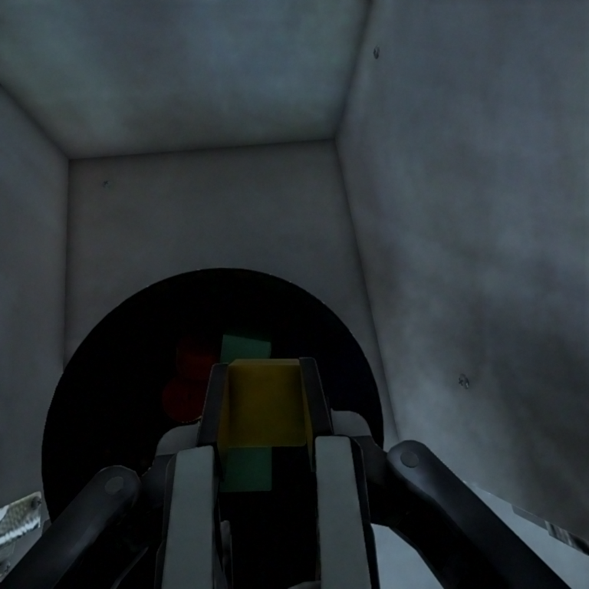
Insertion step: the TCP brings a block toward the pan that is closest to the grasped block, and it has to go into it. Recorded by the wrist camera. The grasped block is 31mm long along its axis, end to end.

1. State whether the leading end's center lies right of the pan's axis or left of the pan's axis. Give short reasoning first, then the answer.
Leading end at [266, 391], pan at [219, 425]
Gap along the axis ≈ 16.9 mm
Pushed straight in, it lands at [267, 391]
Its miss has a component of 46.6 px right
Scale that way ≈ 1.92 px/mm
Offset = 46.6 / 1.92 = 24.3 mm
So: Right

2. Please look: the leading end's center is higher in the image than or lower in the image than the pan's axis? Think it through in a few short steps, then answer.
Leading end at [266, 391], pan at [219, 425]
Gap along the axis ≈ 16.9 mm
Pushed straight in, it lands at [267, 391]
Its miss has a component of 33.9 px up in the image
Scale that way ≈ 2.01 px/mm
Offset = 33.9 / 2.01 = 16.9 mm
So: Higher

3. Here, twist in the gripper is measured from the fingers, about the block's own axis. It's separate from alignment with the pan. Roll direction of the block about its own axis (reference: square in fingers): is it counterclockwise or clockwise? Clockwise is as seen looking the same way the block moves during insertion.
Clockwise

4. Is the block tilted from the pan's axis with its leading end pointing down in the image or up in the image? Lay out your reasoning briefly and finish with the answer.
Leading end at [266, 391]
30 mm back along its center line: [266, 405]
If it were straight, that would be at [265, 392]
The difference has a component of 12.6 px down in the image
At about 2.63 px/mm, that's 12.6 / 2.63 = 4.8 mm
Its tail end leans asin(4.8 / 30) = 9° that way, so its leading end points up in the image
So: Up

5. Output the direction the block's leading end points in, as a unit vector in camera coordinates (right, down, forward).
[-0.08, 0.11, 0.99]

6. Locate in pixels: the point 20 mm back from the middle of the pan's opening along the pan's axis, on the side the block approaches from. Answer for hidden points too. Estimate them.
[212, 429]

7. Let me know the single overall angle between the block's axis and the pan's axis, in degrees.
9°
